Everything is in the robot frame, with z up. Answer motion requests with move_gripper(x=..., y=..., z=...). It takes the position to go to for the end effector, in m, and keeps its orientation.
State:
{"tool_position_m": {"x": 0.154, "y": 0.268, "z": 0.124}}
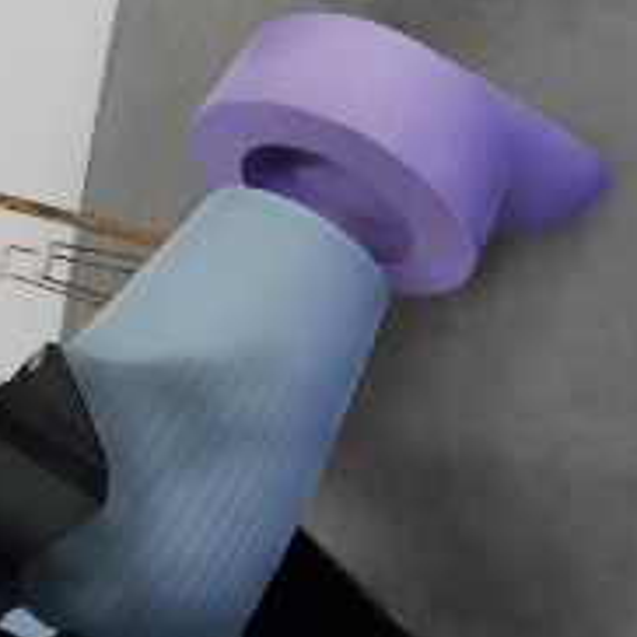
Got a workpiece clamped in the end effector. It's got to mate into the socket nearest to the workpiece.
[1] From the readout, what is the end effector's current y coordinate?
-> 0.268
